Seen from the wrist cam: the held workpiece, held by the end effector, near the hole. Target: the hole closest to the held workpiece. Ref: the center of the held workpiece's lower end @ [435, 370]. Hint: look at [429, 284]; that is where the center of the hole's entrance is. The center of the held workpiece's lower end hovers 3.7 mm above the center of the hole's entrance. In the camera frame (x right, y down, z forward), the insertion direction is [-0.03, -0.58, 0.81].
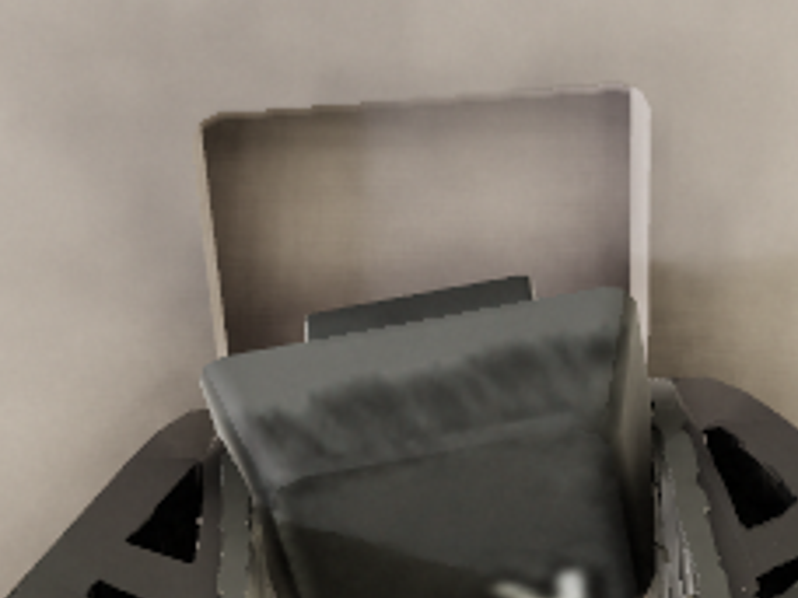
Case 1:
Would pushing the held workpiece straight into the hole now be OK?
Not yet. Tilt the held workpiece's back end 9° to the near side, pivoting on its leading end. Twist it 8° clockwise, as seen from its back end. Move the held workpiece 2 mm to the near side. Then slide it straight in.
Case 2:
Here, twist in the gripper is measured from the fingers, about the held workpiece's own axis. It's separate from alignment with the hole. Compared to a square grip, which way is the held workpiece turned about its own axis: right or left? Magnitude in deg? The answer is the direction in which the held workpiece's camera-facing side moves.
Left, 8°
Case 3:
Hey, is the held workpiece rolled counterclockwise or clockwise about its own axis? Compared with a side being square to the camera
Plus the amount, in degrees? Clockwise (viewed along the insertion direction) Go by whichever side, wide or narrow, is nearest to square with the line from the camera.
Counterclockwise, 5°
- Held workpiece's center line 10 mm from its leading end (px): [458, 548]
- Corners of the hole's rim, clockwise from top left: [188, 115], [649, 81], [647, 436], [230, 465]
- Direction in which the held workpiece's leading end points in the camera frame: [-0.07, -0.70, 0.71]
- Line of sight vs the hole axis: 37°
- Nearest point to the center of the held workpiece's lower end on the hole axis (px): [434, 334]
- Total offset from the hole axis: 2 mm
